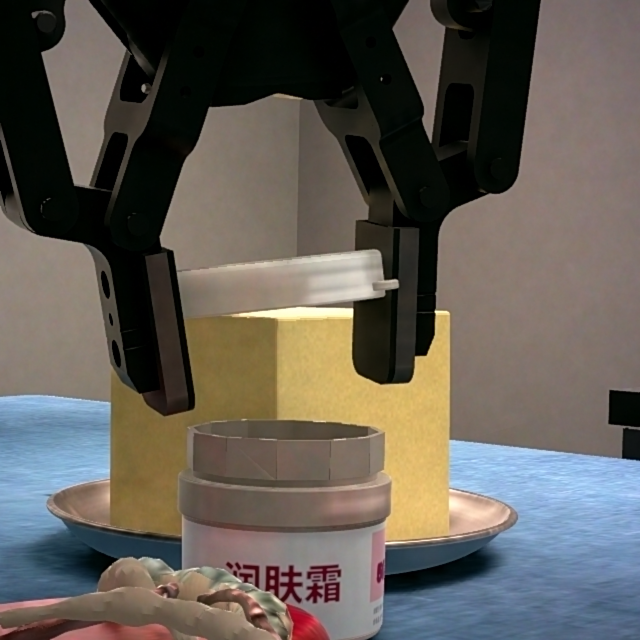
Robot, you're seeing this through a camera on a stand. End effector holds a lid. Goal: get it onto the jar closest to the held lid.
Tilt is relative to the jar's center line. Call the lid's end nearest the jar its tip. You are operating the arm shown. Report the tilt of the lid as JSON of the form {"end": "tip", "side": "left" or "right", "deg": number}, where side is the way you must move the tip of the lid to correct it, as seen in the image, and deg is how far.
{"end": "tip", "side": "left", "deg": 7}
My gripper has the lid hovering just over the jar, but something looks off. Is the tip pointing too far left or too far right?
Too far right.
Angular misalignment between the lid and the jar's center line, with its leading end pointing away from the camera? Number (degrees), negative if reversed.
-1
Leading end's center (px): x=273, y=307
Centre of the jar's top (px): x=285, y=429
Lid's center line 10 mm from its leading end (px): x=269, y=265
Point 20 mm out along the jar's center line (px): x=286, y=343
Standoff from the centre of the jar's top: 28.4 mm
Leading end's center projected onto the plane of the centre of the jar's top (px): x=271, y=429
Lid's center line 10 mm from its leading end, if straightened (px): x=274, y=264
